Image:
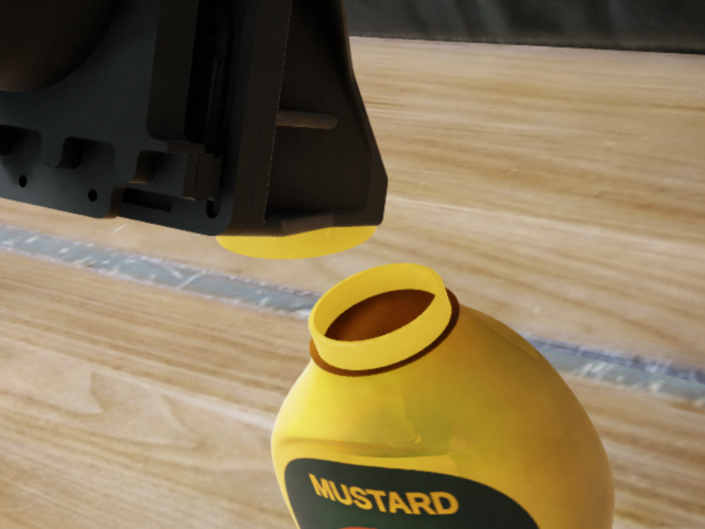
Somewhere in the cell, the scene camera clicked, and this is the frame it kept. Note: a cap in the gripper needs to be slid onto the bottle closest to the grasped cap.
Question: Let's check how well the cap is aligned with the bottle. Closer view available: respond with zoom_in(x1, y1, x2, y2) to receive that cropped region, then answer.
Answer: zoom_in(190, 70, 540, 420)
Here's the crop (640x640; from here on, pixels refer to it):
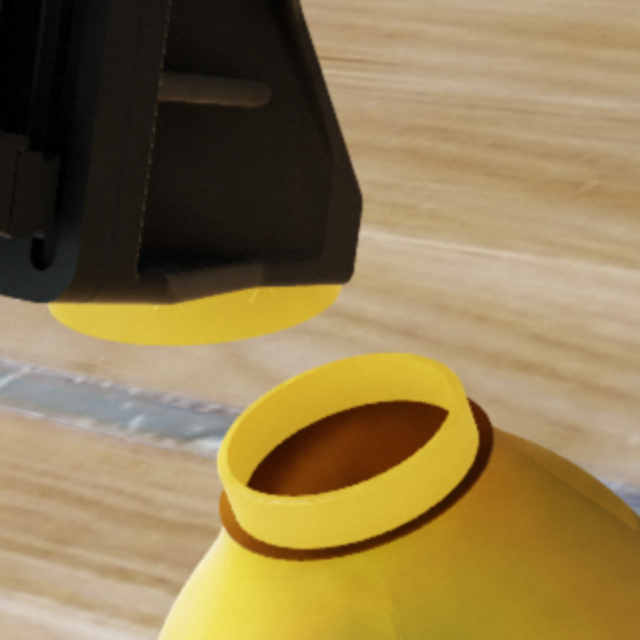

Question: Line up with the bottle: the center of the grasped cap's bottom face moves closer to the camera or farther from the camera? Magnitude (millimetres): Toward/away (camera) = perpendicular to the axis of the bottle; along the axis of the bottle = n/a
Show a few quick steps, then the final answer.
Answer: Bottom at (194, 292), bottle at (338, 424)
Gap along the axis ≈ 22.5 mm
Pushed straight on, it lands at (246, 425)
Its miss has a component of 31.9 px farther from the camera
Scale that way ≈ 3.6 px/mm
Offset = 31.9 / 3.6 = 8.9 mm
So: Closer, 8.9 mm

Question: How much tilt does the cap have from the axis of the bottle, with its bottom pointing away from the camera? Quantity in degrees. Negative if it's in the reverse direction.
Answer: -6

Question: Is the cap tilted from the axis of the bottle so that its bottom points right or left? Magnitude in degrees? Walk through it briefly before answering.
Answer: Bottom at (194, 292)
10 mm back along its center line: (190, 223)
If it were straight, that would be at (170, 231)
The difference has a component of 20.6 px right
At about 7.37 px/mm, that's 20.6 / 7.37 = 2.8 mm
Its tail end leans asin(2.8 / 10) = 16° that way, so its bottom points left
So: Left, 16°
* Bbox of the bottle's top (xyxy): [215, 350, 463, 503]
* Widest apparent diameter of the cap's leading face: 293 px
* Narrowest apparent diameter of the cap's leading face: 100 px
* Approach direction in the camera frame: [0.31, 0.82, 0.48]
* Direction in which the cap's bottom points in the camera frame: [0.05, 0.93, 0.36]
